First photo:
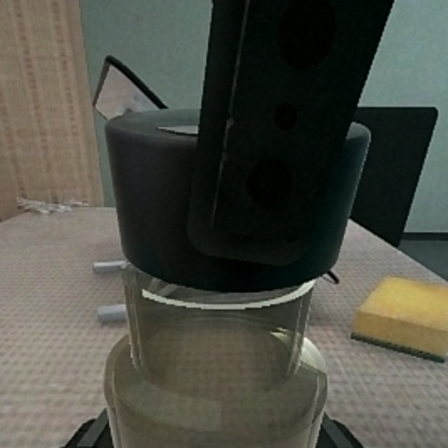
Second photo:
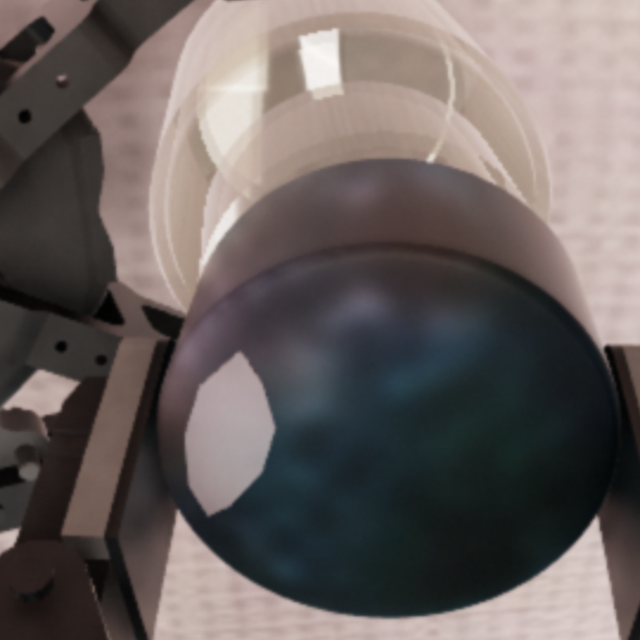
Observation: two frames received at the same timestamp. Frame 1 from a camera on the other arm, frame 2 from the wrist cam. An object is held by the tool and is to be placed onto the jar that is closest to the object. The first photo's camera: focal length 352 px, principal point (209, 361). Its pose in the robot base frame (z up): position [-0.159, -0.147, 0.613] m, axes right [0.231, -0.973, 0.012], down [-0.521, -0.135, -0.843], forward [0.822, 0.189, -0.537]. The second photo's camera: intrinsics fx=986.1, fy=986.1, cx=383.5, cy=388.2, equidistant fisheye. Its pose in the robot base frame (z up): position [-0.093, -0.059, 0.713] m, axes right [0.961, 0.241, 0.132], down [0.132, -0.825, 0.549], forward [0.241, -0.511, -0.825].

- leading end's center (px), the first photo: (229, 240)
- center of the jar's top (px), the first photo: (218, 270)
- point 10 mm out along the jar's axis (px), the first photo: (218, 234)
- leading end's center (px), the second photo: (389, 345)
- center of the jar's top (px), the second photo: (377, 301)
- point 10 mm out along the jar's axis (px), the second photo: (385, 333)
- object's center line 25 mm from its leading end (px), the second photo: (388, 446)
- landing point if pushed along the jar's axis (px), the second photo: (382, 318)
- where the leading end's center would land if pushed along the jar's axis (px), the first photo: (228, 269)
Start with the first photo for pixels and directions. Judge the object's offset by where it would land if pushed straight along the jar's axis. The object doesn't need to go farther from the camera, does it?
No, it doesn't.
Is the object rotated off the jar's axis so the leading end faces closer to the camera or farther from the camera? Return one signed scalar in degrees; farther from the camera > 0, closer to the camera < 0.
8
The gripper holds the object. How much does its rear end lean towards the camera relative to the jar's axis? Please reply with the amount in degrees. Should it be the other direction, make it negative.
8
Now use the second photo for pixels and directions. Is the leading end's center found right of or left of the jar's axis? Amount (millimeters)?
right, 0.1 mm
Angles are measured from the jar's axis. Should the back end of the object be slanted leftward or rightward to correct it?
It should be slanted rightward.
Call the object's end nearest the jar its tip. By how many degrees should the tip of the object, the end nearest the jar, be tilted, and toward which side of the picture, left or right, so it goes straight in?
8° to the left
